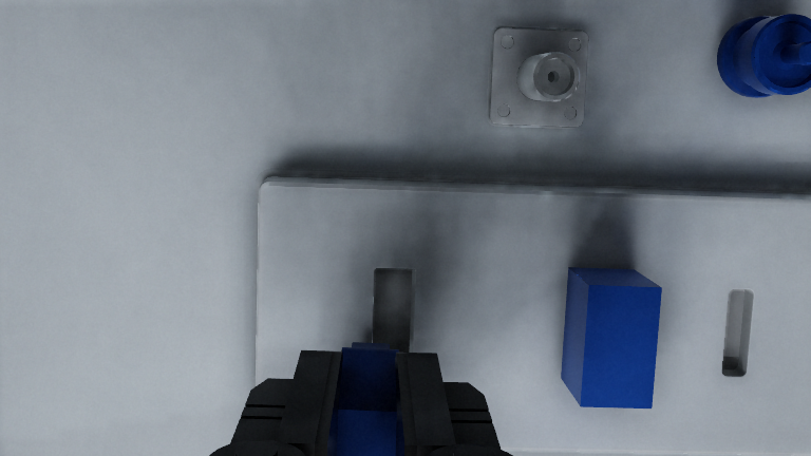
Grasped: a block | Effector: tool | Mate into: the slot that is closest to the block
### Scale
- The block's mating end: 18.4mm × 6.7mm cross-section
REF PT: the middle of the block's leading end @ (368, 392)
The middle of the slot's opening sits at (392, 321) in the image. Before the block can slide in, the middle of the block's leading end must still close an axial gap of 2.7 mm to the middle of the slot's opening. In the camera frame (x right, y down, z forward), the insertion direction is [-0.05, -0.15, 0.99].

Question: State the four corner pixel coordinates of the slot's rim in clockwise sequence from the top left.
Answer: (373, 269), (414, 269), (412, 372), (371, 372)
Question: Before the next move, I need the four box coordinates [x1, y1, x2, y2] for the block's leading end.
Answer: [347, 342, 389, 442]
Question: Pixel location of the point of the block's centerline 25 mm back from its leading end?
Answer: (366, 439)
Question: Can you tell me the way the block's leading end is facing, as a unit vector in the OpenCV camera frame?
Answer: [-0.03, -0.12, 0.99]
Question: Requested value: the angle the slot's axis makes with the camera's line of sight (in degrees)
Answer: 14°
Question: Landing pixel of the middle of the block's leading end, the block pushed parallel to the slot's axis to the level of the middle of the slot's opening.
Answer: (368, 387)
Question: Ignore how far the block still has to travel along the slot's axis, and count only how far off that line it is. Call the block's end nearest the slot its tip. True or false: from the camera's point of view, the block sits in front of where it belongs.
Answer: False
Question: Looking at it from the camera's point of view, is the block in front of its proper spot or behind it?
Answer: behind
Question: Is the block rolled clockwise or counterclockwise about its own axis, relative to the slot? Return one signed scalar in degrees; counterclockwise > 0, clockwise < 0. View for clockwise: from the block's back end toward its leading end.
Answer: -2
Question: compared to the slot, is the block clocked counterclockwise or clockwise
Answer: clockwise
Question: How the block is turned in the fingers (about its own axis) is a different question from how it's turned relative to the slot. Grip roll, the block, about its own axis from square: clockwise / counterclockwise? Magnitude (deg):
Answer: Clockwise, 1°
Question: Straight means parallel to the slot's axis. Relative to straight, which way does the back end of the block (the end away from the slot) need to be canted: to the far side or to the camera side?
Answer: Far side
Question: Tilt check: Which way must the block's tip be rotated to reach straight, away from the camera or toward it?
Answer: The tip must be rotated 2° toward the camera.
